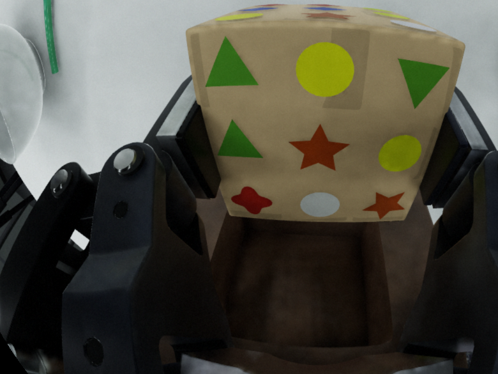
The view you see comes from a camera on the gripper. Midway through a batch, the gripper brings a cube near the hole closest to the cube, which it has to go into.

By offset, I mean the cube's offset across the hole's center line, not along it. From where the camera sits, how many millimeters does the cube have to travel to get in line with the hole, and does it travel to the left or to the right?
5.0 mm, to the left
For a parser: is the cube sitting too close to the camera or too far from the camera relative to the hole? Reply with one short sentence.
It is too far from the camera.
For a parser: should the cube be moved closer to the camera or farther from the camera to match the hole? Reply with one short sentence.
It should be moved closer to the camera.
